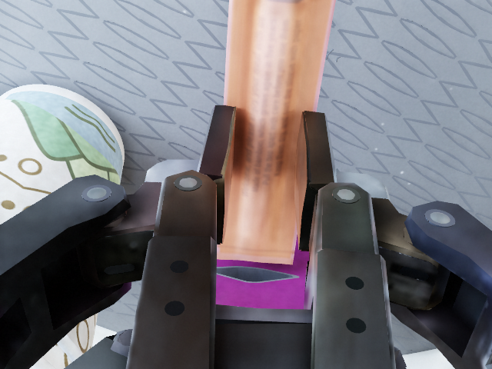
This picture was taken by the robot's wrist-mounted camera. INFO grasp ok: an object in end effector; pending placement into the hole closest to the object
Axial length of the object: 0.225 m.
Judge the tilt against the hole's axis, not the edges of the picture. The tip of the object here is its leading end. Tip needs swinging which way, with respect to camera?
Away from the camera.

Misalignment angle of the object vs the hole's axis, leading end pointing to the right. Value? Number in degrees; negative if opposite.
0

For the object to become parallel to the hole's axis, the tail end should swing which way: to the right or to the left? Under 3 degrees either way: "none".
none

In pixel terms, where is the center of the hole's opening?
(253, 274)

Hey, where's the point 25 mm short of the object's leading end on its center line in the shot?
(260, 204)

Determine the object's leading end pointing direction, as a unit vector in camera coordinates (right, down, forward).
[-0.06, 0.80, 0.60]

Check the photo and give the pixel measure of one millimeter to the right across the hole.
2.8

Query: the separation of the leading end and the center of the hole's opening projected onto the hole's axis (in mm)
8.4

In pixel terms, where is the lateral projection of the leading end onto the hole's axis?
(255, 258)

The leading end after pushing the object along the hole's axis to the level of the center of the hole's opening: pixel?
(252, 278)
